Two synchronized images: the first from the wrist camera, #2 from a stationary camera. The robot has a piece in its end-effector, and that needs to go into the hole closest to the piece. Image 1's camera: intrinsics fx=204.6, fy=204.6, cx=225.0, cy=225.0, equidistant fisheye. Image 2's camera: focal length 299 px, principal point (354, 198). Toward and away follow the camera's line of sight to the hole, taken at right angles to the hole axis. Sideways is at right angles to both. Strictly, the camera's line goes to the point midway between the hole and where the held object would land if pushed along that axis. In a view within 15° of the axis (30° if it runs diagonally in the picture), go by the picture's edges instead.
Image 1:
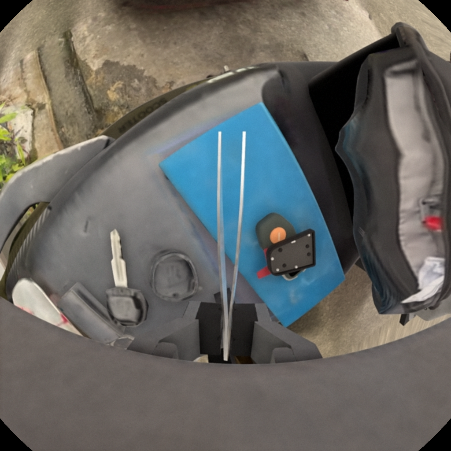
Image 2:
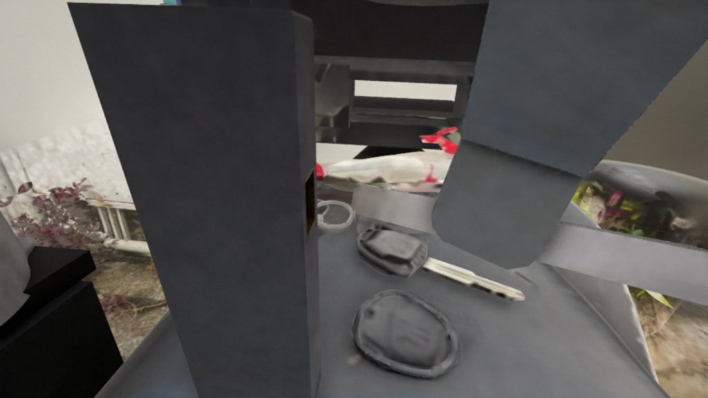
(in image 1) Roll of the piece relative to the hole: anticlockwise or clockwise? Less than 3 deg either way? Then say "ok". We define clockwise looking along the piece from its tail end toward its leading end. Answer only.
Clockwise
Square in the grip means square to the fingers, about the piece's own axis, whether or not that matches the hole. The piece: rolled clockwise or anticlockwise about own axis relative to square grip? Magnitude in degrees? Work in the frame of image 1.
7 deg clockwise
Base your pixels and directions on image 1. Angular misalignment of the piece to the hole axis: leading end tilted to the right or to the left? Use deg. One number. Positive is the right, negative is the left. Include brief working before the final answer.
Leading end at (226, 357)
50 mm back along its center line: (228, 285)
If it were straight, that would be at (181, 293)
The difference has a component of 43.7 px to the right
At about 2.42 px/mm, that's 43.7 / 2.42 = 18.1 mm
Its tail end leans asin(18.1 / 50) = 21° that way, so its leading end points to the left
Answer: -21
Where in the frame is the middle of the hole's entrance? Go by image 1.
(244, 362)
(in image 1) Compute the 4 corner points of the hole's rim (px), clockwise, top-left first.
(235, 356), (248, 350), (255, 368), (240, 374)
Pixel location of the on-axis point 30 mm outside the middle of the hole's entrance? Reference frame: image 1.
(224, 333)
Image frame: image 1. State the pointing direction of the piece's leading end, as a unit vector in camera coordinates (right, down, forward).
[-0.01, 0.95, 0.31]
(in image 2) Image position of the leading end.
(354, 197)
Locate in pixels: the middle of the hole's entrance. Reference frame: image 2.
(310, 202)
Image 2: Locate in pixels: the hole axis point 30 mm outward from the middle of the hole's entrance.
(434, 212)
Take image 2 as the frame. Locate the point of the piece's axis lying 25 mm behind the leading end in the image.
(449, 219)
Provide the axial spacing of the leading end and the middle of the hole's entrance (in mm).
10.1
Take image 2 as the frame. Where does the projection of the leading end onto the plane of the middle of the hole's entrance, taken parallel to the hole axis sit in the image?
(316, 194)
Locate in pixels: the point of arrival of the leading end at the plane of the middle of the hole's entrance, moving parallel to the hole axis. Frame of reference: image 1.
(233, 365)
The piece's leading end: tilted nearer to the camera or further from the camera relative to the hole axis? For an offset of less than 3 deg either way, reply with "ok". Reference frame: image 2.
Further
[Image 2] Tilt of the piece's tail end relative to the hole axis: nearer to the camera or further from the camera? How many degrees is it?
22 deg nearer
